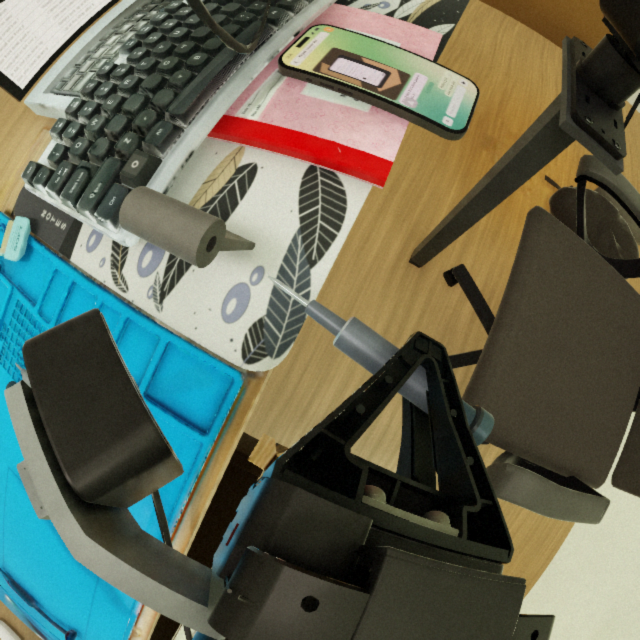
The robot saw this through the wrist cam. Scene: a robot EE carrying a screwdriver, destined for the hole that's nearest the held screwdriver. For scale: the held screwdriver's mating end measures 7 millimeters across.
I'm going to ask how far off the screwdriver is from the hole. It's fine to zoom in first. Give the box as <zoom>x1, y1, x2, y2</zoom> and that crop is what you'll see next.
<zoom>180, 220, 400, 440</zoom>
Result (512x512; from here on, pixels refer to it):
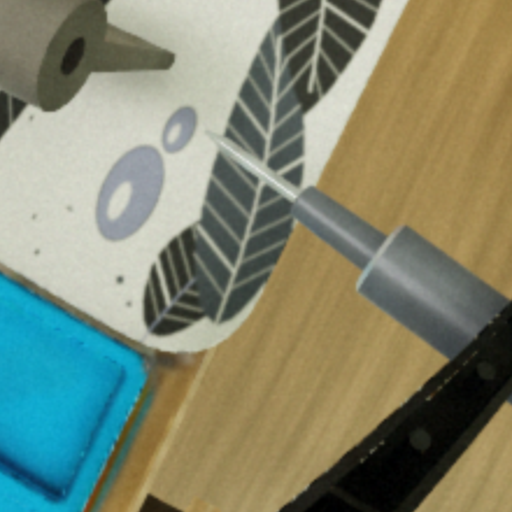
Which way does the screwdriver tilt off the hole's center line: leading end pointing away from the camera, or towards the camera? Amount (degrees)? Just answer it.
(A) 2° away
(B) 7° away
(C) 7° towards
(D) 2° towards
B
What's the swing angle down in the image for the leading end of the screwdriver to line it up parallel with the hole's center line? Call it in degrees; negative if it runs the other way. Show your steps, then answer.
Leading end at [205, 130]
50 mm back along its center line: [447, 306]
If it were straight, that would be at [469, 262]
The difference has a component of 47.3 px down in the image
At about 6.07 px/mm, that's 47.3 / 6.07 = 7.8 mm
Its tail end leans asin(7.8 / 50) = 9° that way, so its leading end points up in the image
=> 9
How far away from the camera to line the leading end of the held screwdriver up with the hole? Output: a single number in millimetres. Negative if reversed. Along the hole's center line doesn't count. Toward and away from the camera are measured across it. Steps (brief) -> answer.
Leading end at [205, 130], hole at [73, 56]
Gap along the axis ≈ 30.2 mm
Pushed straight in, it lands at [62, 60]
Its miss has a component of 8.0 px towards the camera
Scale that way ≈ 2.27 px/mm
Offset = 8.0 / 2.27 = 3.5 mm
=> 3.5
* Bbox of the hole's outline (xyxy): [61, 37, 85, 75]
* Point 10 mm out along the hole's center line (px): [117, 77]
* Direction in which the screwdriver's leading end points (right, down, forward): [-0.80, -0.58, 0.13]
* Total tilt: 11°
